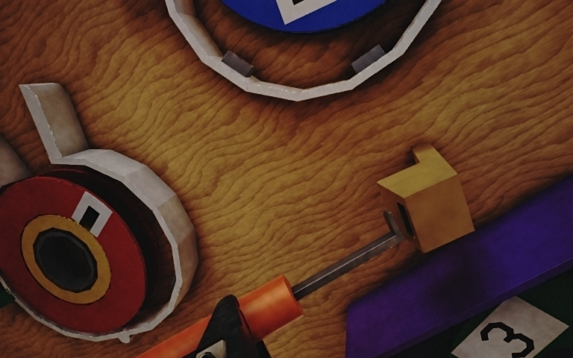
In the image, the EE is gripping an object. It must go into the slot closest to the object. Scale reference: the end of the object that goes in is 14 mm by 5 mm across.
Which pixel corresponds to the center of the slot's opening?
[405, 220]
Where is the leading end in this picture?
[395, 224]
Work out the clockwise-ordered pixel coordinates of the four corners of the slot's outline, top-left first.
[396, 201], [403, 206], [415, 239], [408, 233]
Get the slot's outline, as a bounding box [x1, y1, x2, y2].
[396, 201, 415, 239]
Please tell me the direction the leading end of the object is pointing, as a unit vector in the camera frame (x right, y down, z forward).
[0.87, -0.48, 0.04]
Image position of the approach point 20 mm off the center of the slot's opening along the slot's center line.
[361, 240]
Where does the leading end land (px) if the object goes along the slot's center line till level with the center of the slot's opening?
[406, 219]
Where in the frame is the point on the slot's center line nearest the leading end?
[394, 225]
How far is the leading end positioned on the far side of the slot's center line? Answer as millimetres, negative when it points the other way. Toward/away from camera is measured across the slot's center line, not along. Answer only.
-1.9
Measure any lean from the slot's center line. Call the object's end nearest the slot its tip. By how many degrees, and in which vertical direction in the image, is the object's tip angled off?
5° up
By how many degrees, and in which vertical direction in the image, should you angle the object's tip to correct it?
5° down
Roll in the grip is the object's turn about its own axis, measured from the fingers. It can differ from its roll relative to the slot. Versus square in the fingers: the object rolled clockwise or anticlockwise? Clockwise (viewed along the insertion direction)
anticlockwise
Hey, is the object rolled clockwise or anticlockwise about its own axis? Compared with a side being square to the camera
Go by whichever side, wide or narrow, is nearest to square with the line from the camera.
clockwise
